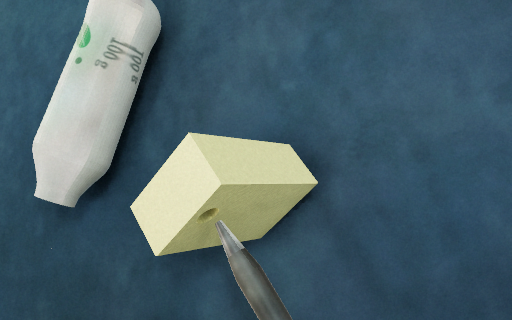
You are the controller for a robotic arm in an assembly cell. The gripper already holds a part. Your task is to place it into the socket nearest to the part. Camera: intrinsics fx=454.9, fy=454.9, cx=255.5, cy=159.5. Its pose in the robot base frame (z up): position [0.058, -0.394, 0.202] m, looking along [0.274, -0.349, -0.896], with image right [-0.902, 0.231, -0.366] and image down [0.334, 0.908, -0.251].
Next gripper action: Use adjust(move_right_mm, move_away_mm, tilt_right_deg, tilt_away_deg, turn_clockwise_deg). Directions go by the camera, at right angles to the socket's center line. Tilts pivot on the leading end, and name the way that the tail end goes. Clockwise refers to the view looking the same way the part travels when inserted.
adjust(-1.9, -3.5, 0, -7, 0)
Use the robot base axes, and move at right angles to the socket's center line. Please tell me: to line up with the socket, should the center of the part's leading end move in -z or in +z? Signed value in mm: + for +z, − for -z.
4
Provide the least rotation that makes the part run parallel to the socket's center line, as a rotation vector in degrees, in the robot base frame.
[6, 2, 3]
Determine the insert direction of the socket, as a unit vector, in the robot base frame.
[0.34, -0.94, 0.00]
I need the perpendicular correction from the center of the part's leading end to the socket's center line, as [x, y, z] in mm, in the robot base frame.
[0.7, 0.3, 3.9]
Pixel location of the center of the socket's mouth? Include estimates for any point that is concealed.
(207, 215)
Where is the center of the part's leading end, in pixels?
(218, 222)
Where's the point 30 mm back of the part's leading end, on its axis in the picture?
(262, 297)
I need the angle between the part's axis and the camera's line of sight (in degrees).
76 deg
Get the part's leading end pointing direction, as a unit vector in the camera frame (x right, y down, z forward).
[-0.52, -0.79, 0.31]
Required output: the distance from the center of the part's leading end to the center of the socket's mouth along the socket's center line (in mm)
3 mm
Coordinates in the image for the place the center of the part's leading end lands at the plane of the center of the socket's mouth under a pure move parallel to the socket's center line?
(214, 216)
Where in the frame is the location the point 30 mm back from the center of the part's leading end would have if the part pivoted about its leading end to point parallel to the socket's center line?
(262, 295)
